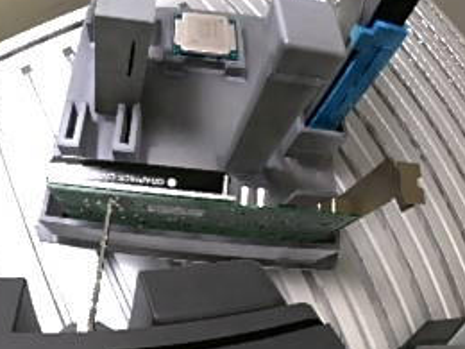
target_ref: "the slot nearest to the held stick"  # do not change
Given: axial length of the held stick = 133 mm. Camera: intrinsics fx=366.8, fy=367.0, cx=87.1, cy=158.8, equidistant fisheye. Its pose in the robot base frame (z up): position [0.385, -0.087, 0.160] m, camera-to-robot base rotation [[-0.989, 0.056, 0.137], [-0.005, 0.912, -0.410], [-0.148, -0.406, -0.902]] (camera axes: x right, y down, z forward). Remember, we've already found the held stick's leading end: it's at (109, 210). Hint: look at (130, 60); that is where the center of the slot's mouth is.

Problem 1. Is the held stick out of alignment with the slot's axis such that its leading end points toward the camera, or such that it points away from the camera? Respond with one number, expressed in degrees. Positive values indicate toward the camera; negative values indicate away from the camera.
-5
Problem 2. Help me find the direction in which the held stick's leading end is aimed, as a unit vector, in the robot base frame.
[-0.15, -0.98, -0.09]
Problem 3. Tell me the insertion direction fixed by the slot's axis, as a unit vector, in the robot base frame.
[-0.16, -0.99, 0.00]
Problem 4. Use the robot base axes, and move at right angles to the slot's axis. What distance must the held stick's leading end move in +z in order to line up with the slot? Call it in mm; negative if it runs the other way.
7.9
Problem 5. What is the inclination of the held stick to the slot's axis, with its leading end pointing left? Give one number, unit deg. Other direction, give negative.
0
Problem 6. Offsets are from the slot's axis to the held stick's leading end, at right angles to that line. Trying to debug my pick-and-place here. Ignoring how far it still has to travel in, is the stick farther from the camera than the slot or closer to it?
Farther
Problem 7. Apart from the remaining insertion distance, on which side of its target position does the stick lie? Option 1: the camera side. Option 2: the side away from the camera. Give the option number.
2
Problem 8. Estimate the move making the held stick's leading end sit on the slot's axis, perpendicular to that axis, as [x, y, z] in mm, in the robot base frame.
[-0.6, 0.1, 7.9]
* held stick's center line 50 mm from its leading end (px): (93, 312)
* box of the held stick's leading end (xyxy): [107, 197, 112, 220]
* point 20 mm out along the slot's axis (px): (126, 88)
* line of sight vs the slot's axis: 51°
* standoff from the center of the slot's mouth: 86.2 mm
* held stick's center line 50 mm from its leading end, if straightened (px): (92, 312)
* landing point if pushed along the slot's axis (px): (130, 68)
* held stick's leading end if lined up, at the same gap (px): (109, 205)
